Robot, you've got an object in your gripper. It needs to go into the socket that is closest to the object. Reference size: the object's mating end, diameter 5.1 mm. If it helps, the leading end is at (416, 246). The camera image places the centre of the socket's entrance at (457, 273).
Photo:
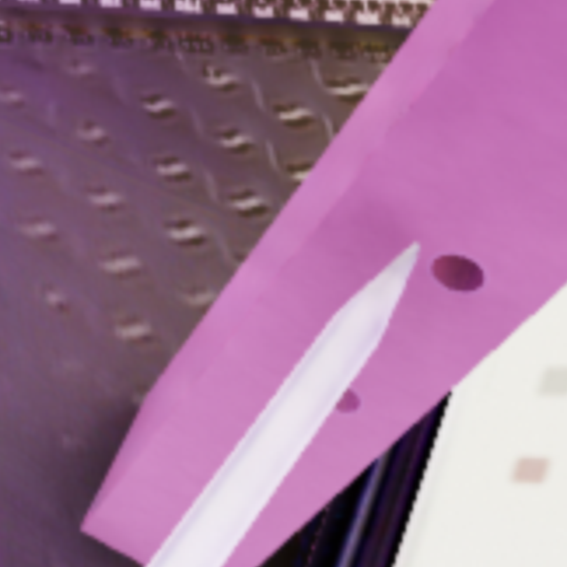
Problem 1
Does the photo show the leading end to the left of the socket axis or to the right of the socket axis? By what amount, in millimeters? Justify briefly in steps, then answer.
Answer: Leading end at (416, 246), socket at (457, 273)
Gap along the axis ≈ 0.6 mm
Pushed straight in, it lands at (418, 243)
Its miss has a component of 48.2 px to the left
Scale that way ≈ 7.74 px/mm
Offset = 48.2 / 7.74 = 6.2 mm
Answer: Left, 6.2 mm

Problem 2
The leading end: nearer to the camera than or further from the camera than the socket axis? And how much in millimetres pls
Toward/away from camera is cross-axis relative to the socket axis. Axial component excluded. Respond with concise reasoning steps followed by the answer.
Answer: Leading end at (416, 246), socket at (457, 273)
Gap along the axis ≈ 0.6 mm
Pushed straight in, it lands at (418, 243)
Its miss has a component of 14.1 px nearer to the camera
Scale that way ≈ 4.98 px/mm
Offset = 14.1 / 4.98 = 2.8 mm
Answer: Nearer, 2.8 mm

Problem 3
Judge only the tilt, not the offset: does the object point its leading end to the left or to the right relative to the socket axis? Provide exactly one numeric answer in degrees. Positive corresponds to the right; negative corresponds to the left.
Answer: 8

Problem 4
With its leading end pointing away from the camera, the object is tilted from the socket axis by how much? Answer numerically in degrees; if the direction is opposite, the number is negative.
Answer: 11
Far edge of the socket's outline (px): (450, 289)
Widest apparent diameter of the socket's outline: 54 px
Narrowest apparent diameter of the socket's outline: 35 px
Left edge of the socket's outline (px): (431, 263)
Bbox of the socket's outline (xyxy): [431, 254, 484, 291]
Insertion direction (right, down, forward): [0.41, -0.79, 0.45]
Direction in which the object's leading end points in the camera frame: [0.52, -0.62, 0.59]
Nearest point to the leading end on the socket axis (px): (456, 276)
